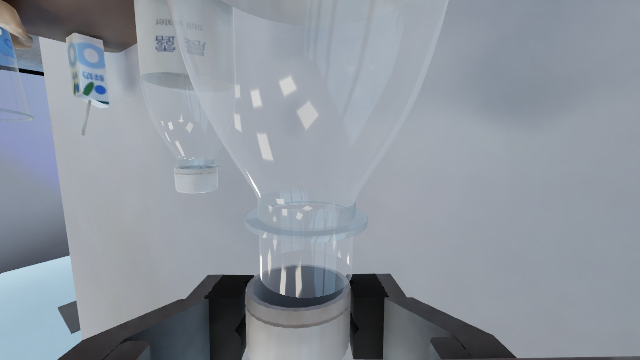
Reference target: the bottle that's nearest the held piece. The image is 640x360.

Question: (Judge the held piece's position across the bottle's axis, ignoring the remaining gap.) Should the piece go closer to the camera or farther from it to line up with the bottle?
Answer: Closer

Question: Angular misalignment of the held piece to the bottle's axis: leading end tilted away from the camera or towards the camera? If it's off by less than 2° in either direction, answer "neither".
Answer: Away

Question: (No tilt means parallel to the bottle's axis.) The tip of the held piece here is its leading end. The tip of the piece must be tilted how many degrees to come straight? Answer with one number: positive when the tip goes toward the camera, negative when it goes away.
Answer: +7°

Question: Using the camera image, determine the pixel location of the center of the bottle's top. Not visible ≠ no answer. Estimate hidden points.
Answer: (307, 221)

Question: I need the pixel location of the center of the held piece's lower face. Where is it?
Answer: (299, 283)

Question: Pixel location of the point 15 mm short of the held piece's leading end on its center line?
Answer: (298, 331)

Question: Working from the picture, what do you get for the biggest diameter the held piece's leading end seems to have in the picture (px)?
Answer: 105 px

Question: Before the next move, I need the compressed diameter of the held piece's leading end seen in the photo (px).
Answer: 48 px

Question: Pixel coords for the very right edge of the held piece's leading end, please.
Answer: (350, 282)

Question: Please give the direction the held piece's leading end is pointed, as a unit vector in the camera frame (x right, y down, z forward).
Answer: [0.01, -1.00, -0.03]

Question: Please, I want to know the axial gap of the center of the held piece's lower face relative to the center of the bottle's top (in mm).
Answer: 20.5 mm

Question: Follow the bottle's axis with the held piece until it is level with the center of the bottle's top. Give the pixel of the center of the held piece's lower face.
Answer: (299, 217)
